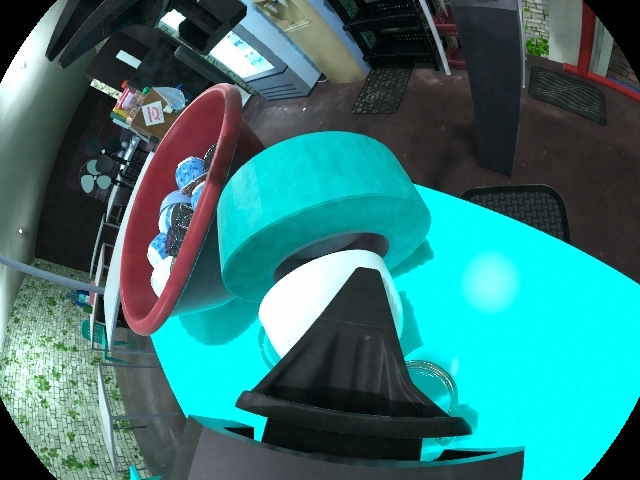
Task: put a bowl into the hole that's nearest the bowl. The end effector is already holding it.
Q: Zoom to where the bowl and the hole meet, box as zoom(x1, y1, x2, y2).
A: zoom(190, 150, 450, 410)
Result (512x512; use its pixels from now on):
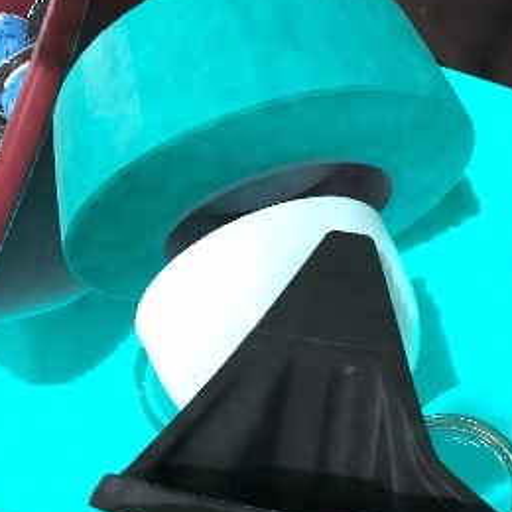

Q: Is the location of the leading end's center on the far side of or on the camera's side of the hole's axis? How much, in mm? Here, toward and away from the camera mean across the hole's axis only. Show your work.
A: Leading end at [266, 291], hole at [281, 229]
Gap along the axis ≈ 23.7 mm
Pushed straight in, it lands at [246, 223]
Its miss has a component of 16.3 px towards the camera
Scale that way ≈ 1.1 px/mm
Offset = 16.3 / 1.1 = 14.8 mm
Final answer: 14.8 mm to the camera's side

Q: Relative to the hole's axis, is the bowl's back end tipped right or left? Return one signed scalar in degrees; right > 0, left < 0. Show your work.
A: Leading end at [266, 291]
10 mm back along its center line: [279, 317]
If it were straight, that would be at [276, 321]
The difference has a component of 5.0 px right
At about 3.34 px/mm, that's 5.0 / 3.34 = 1.5 mm
Its back end leans asin(1.5 / 10) = 9° that way, so its leading end points left
Final answer: 9

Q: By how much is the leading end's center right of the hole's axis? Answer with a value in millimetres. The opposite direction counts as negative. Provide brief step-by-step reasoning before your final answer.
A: Leading end at [266, 291], hole at [281, 229]
Gap along the axis ≈ 23.7 mm
Pushed straight in, it lands at [246, 223]
Its miss has a component of 31.7 px left
Scale that way ≈ 2.94 px/mm
Offset = 31.7 / 2.94 = 10.8 mm
Final answer: -10.8

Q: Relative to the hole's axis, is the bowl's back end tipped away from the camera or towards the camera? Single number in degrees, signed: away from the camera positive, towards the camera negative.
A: -13

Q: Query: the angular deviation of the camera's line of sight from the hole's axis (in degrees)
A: 69

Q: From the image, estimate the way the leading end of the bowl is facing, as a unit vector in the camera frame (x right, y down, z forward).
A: [-0.38, -0.67, 0.64]

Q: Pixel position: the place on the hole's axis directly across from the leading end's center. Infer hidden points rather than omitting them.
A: [302, 291]
